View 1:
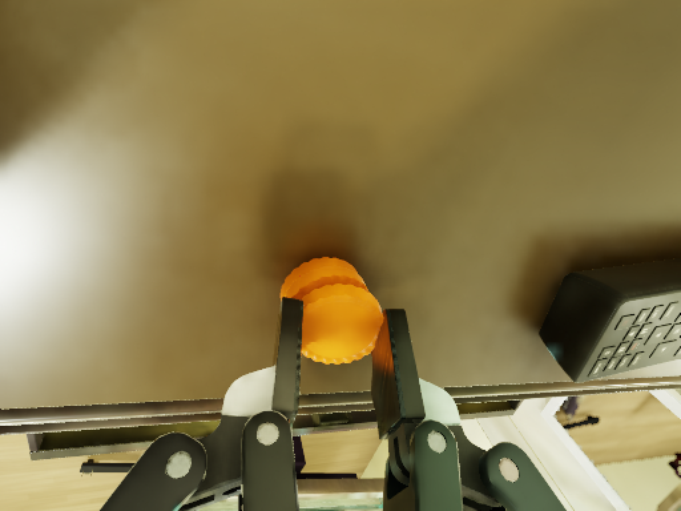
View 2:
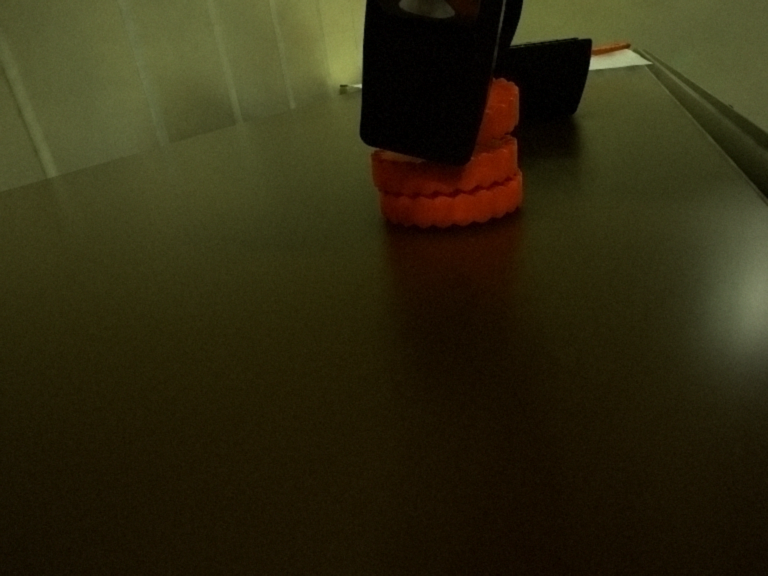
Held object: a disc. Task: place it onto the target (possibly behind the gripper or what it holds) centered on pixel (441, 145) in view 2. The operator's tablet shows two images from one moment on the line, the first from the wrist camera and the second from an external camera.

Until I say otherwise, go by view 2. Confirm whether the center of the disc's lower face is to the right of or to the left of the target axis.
right
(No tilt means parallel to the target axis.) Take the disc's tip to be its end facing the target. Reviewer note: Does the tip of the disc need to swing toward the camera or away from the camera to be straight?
The tip needs to swing 10° toward the camera.
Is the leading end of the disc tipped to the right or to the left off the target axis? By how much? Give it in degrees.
right, 1°
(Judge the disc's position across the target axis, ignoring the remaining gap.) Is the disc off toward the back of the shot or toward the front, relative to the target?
Toward the back
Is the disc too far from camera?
Yes
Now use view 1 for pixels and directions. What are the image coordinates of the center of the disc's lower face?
(337,319)
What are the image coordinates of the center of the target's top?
(329,312)
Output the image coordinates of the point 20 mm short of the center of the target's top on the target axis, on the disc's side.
(344,352)
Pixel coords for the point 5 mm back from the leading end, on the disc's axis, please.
(338,329)
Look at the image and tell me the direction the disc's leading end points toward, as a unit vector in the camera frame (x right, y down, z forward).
[-0.09, -0.54, 0.84]
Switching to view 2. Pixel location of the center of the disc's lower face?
(443,127)
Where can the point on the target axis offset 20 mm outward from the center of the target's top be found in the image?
(434,46)
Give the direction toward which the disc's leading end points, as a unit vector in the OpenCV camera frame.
[0.14, 0.81, 0.56]
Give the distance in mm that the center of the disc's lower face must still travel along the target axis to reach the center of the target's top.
3.6 mm
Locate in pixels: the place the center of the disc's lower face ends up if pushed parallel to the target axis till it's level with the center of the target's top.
(444,143)
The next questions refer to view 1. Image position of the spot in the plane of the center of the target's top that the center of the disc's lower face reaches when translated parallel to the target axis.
(334,312)
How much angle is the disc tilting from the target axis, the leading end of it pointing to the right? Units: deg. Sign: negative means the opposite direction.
10
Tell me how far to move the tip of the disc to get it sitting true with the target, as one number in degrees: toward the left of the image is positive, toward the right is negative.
10°
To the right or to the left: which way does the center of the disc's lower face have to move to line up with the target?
left
